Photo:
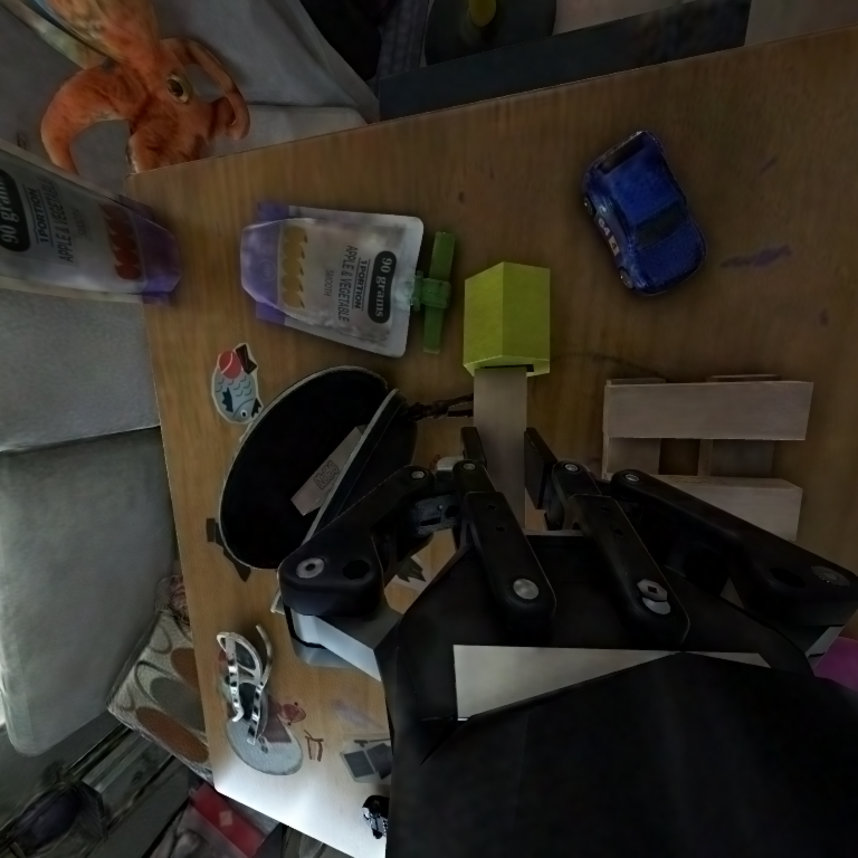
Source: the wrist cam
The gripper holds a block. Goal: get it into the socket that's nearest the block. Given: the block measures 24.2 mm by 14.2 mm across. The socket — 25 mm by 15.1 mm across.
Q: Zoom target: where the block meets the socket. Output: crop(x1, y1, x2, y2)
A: crop(430, 310, 620, 500)
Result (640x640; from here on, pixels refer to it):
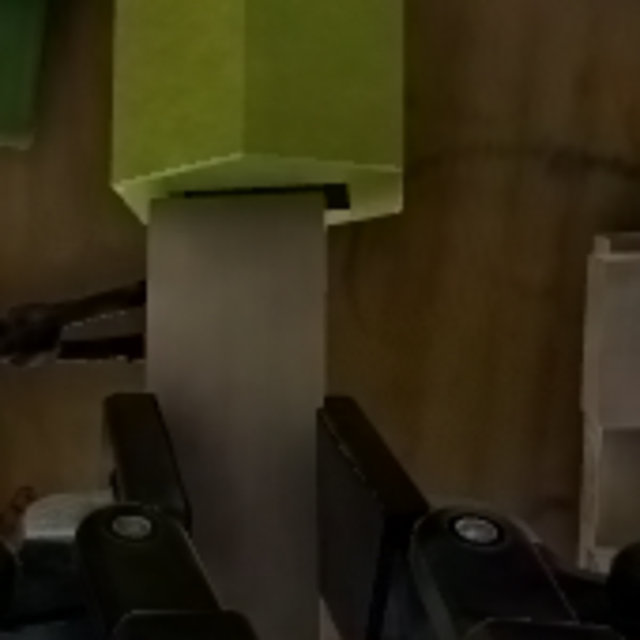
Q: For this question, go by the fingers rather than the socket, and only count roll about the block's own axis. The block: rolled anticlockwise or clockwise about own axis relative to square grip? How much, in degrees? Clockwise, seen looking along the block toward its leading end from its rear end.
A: 16° anticlockwise
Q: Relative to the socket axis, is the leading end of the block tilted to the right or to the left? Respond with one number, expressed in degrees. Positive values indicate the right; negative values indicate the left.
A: 0
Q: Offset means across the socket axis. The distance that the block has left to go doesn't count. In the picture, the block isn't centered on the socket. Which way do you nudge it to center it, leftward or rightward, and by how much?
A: Rightward, 3.0 mm
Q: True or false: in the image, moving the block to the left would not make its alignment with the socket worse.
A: False
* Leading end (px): (238, 206)
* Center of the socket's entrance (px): (259, 200)
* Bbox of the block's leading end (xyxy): [148, 191, 325, 219]
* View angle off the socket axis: 75°
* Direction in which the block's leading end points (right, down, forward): [0.02, -1.00, 0.06]
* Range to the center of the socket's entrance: 17.9 cm
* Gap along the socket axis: 1.4 mm
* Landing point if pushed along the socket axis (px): (238, 196)
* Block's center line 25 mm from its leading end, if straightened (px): (236, 376)
